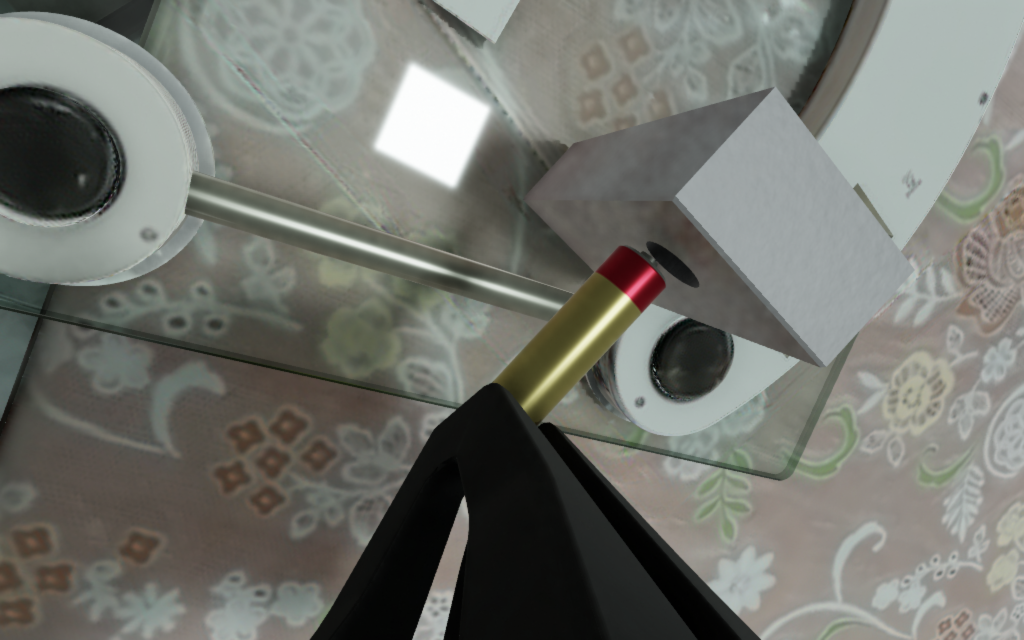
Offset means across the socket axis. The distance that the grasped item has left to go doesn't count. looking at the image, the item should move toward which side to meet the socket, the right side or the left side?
the right side
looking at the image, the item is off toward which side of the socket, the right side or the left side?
the left side
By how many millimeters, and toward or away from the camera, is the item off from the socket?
4.6 mm toward the camera.
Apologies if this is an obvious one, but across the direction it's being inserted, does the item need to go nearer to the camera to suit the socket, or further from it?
further
